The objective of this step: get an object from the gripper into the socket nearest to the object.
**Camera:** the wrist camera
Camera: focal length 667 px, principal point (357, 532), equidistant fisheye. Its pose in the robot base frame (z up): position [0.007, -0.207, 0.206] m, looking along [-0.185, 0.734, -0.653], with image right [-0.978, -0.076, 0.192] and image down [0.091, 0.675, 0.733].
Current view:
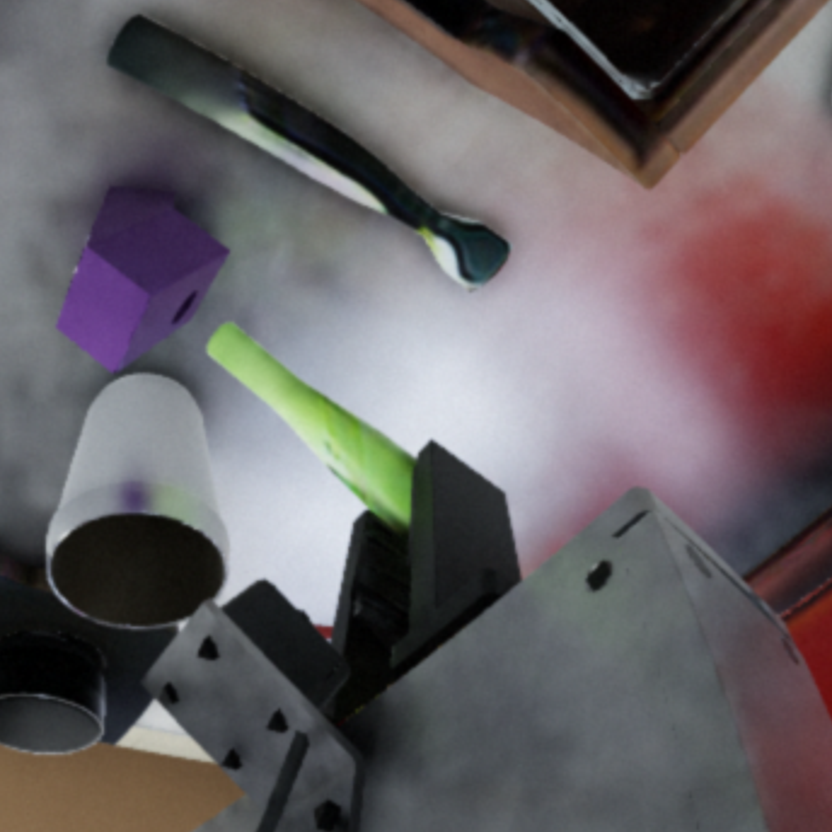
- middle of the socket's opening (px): (184, 307)
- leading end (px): (214, 333)
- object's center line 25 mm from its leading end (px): (280, 388)
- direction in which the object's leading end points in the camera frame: [-0.76, -0.64, -0.16]
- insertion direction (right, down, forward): [-0.77, -0.61, -0.16]
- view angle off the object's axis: 79°
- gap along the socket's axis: 11.0 mm
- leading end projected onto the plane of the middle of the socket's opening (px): (185, 310)
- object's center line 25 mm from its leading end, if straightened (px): (281, 386)
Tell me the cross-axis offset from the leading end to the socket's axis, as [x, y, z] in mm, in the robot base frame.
[0.1, -2.2, 2.2]
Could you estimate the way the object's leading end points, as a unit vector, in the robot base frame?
[0.71, -0.49, -0.51]
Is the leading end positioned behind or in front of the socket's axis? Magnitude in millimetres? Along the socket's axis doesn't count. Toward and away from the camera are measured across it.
Unclear from this view: somewhere between 2.0 mm in front and 10.0 mm behind. I'd look again from closer, or from another side.
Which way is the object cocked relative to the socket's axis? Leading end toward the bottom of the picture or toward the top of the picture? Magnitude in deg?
2° up
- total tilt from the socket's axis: 2°
